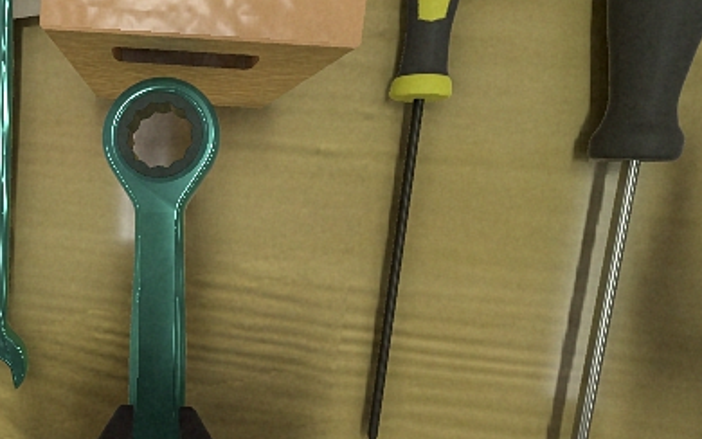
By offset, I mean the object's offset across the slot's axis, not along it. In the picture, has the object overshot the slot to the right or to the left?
It has overshot to the left.
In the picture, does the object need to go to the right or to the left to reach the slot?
It needs to go to the right.
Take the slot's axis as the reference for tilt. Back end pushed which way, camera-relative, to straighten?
Away from the camera.
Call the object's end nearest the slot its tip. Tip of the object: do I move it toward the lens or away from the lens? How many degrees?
Toward the lens, 8°
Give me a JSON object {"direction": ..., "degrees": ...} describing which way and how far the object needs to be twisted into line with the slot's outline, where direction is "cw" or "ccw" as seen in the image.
{"direction": "cw", "degrees": 7}
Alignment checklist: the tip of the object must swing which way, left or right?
right
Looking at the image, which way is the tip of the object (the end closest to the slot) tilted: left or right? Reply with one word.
left
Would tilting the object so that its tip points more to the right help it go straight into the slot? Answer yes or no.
yes
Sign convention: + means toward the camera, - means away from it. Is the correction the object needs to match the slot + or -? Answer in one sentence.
The correction is +.
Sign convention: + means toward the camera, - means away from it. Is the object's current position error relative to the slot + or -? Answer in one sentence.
The error is -.
